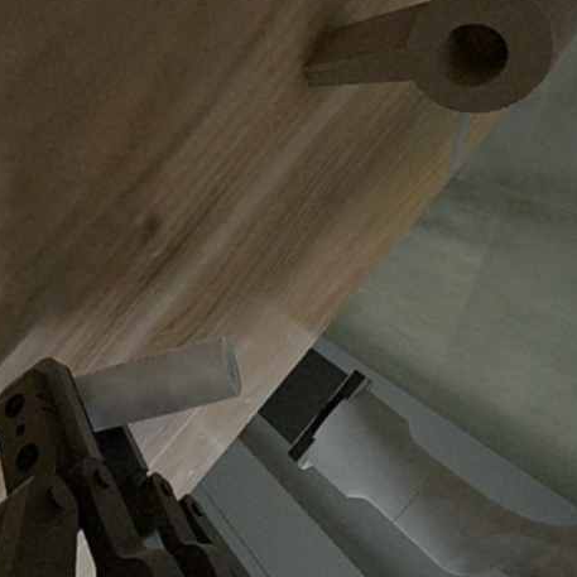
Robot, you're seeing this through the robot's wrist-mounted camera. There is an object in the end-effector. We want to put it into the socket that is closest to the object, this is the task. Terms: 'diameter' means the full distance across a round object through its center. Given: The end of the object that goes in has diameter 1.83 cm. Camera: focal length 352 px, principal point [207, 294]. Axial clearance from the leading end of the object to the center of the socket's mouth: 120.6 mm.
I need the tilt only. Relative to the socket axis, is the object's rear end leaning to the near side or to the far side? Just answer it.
Far side
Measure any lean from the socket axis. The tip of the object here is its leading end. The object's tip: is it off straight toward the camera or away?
Toward, by 10.8°.
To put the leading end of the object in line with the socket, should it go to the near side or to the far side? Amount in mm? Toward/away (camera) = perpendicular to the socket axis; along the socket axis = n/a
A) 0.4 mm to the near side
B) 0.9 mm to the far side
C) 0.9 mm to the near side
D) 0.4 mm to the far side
B
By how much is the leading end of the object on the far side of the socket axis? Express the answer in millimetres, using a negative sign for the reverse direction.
-0.9
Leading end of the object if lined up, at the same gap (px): [220, 355]
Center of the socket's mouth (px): [469, 57]
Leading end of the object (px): [231, 365]
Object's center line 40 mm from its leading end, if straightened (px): [142, 471]
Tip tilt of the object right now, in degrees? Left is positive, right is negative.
-33.9°
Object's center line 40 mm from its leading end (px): [112, 396]
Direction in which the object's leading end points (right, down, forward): [0.93, -0.29, -0.21]
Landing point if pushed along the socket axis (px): [484, 62]
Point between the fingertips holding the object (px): [62, 406]
